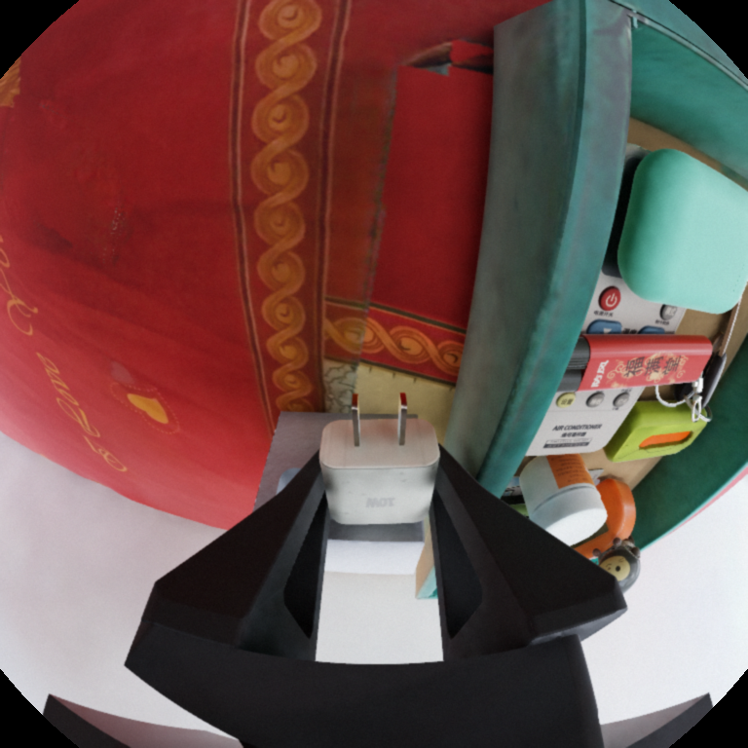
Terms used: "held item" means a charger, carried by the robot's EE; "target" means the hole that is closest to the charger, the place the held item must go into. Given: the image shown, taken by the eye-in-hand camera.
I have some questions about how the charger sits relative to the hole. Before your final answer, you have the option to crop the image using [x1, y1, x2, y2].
[210, 300, 580, 670]
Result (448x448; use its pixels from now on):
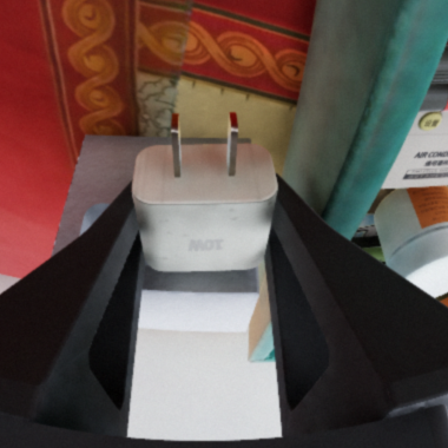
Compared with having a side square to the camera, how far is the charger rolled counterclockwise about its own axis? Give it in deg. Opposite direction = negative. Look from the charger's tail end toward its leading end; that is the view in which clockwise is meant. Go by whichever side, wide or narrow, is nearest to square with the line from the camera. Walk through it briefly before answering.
Across its leading end, its midline runs from (145, 243) to (262, 240)
Square to the camera, that would run from (146, 242) to (262, 242)
So it's rolled about 2° counterclockwise
Final answer: 2
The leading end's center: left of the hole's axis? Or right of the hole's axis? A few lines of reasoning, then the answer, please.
Leading end at (204, 243), hole at (133, 233)
Gap along the axis ≈ 5.4 mm
Pushed straight in, it lands at (204, 250)
Its miss has a component of 66.6 px right
Scale that way ≈ 3.21 px/mm
Offset = 66.6 / 3.21 = 20.7 mm
Final answer: Right
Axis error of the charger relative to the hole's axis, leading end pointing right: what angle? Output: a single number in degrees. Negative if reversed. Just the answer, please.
-2
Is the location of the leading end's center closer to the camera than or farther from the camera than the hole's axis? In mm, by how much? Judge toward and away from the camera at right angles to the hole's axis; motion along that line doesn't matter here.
Closer, 10.4 mm
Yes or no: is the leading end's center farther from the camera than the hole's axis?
No
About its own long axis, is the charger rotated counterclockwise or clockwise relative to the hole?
Counterclockwise
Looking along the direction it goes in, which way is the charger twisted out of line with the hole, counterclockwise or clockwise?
It's twisted 3° counterclockwise out of line.
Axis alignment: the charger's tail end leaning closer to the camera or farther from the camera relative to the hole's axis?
Farther
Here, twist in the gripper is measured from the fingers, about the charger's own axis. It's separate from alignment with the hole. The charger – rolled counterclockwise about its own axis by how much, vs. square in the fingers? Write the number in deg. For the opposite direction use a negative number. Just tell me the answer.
1
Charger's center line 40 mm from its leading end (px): (204, 140)
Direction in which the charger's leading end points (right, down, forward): [0.01, 0.84, 0.54]
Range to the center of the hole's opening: 12.9 cm
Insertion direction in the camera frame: [0.02, 0.75, 0.66]
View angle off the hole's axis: 29°
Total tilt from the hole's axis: 9°
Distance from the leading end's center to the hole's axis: 23.2 mm
